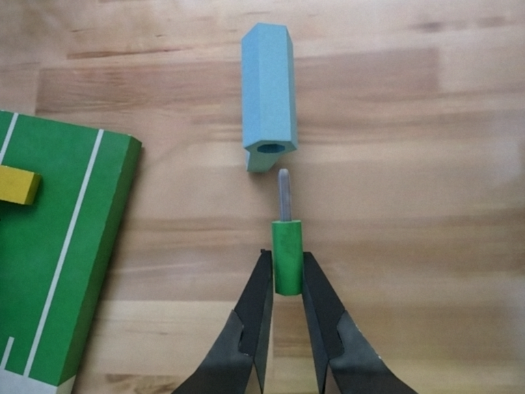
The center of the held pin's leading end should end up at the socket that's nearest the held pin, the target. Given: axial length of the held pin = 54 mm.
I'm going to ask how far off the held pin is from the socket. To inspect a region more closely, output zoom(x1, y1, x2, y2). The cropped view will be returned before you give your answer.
zoom(180, 100, 370, 290)
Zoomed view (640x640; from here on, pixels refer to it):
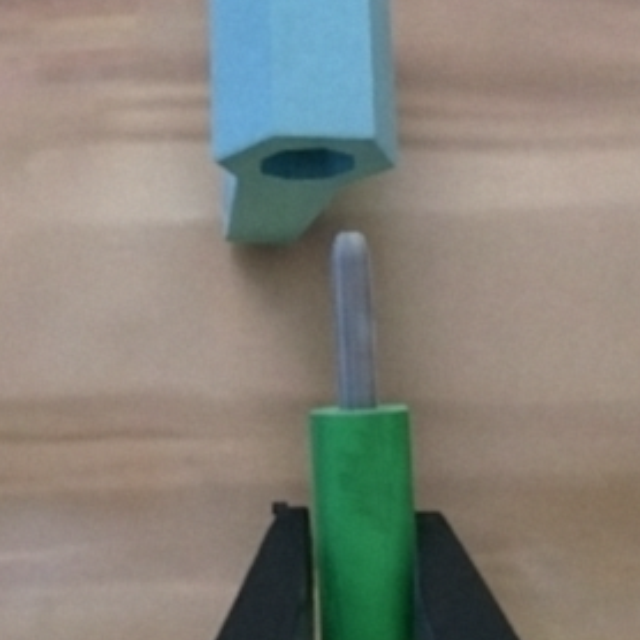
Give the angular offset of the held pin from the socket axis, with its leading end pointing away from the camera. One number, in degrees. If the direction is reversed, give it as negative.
-7
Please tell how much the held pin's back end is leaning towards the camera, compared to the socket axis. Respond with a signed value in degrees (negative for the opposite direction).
-7
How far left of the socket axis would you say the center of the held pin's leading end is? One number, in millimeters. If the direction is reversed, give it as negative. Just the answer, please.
-5.5
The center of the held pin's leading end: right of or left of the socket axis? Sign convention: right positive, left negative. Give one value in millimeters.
+5.5
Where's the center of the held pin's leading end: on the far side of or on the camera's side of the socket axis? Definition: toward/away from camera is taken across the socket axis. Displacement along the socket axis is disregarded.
camera's side
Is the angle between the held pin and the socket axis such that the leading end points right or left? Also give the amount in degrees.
1° left
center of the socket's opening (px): (306, 164)
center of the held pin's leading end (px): (349, 233)
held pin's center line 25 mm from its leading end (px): (359, 422)
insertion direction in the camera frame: [-0.03, -0.99, 0.14]
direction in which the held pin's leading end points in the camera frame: [-0.05, -1.00, 0.02]
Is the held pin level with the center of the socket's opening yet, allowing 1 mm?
no
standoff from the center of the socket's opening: 12.4 mm
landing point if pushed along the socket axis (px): (346, 144)
